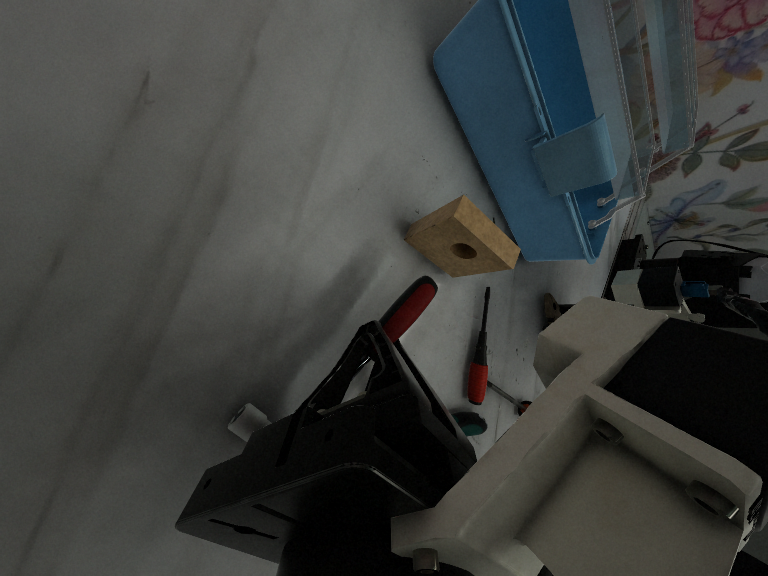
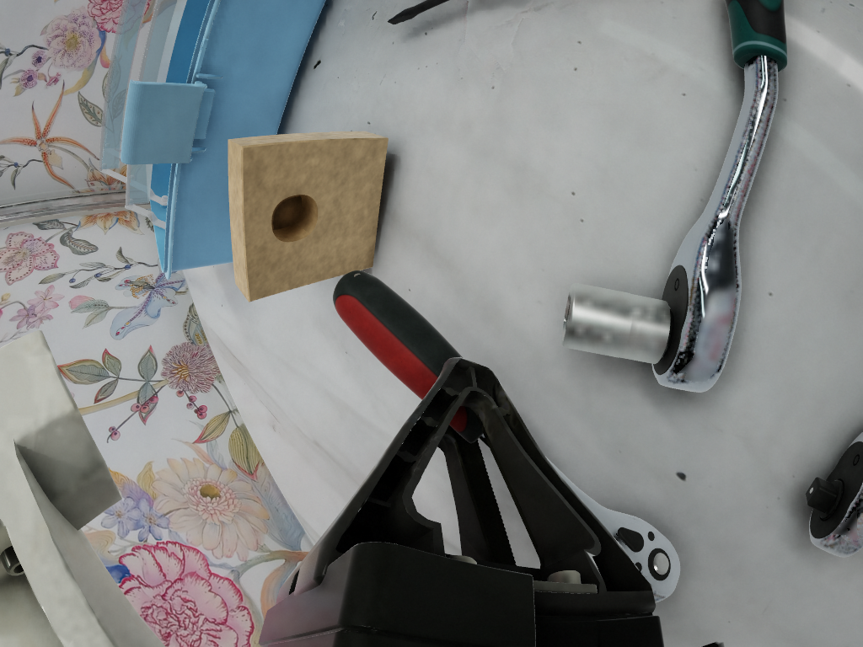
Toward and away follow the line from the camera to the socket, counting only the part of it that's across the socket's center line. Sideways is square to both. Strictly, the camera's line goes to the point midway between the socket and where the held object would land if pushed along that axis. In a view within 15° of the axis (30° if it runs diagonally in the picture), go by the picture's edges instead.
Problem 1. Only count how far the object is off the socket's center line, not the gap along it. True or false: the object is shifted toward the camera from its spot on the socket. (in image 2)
False
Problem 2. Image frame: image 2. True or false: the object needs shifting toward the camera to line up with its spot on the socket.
True
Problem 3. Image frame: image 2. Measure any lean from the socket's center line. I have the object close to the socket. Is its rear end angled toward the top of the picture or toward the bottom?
Bottom
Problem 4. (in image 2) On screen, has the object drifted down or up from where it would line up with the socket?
Down
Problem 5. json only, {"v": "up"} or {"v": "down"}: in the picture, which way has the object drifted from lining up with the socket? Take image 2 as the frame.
{"v": "down"}
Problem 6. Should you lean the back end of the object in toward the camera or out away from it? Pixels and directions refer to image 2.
toward
